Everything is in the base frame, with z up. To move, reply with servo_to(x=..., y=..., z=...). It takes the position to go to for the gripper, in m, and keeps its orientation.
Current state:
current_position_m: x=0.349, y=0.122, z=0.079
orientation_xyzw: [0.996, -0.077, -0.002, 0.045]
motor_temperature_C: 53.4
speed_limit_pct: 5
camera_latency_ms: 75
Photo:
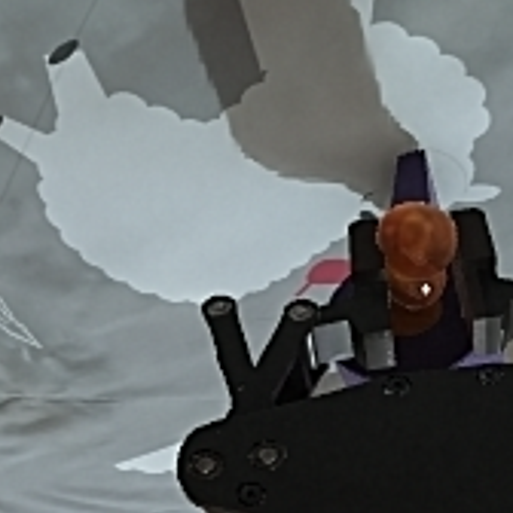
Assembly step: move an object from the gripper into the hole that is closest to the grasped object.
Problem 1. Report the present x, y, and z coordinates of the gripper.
x=0.349, y=0.122, z=0.079
